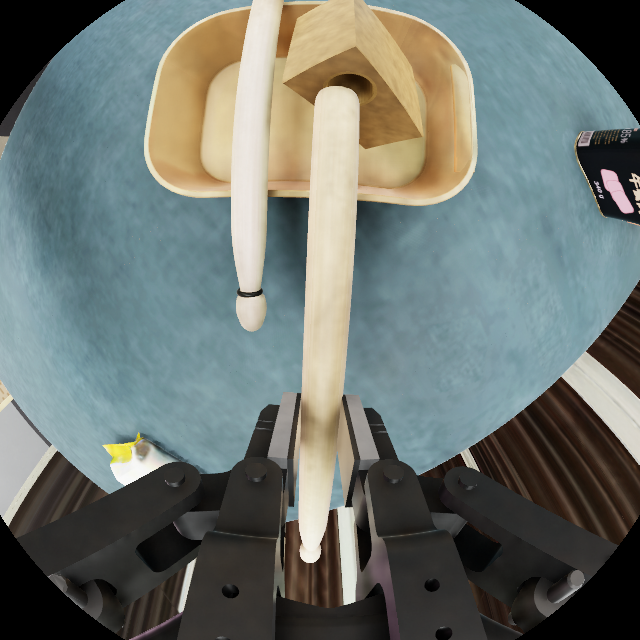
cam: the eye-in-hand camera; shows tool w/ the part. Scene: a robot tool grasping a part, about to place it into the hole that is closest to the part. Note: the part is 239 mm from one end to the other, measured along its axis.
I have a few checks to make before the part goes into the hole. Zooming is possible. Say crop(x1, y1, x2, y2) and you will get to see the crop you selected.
crop(220, 20, 430, 230)
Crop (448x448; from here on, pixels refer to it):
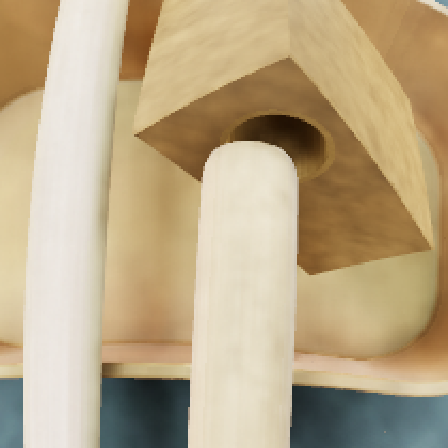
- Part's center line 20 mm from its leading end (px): (246, 251)
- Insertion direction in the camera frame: [0.05, -1.00, -0.08]
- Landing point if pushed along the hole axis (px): (251, 145)

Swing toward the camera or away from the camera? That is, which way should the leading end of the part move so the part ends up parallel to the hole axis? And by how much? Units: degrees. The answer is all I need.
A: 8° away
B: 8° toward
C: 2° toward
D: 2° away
A

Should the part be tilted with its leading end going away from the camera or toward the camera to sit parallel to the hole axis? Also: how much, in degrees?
Away, 8°
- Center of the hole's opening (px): (277, 149)
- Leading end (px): (250, 158)
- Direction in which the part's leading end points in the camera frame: [0.05, -0.97, -0.22]

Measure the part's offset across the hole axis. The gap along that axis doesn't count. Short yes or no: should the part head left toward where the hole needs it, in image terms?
No

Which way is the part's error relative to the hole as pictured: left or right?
Left
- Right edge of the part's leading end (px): (292, 160)
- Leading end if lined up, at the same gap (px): (277, 161)
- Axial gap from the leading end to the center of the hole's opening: 3.4 mm
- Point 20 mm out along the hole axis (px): (276, 230)
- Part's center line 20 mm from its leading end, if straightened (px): (247, 243)
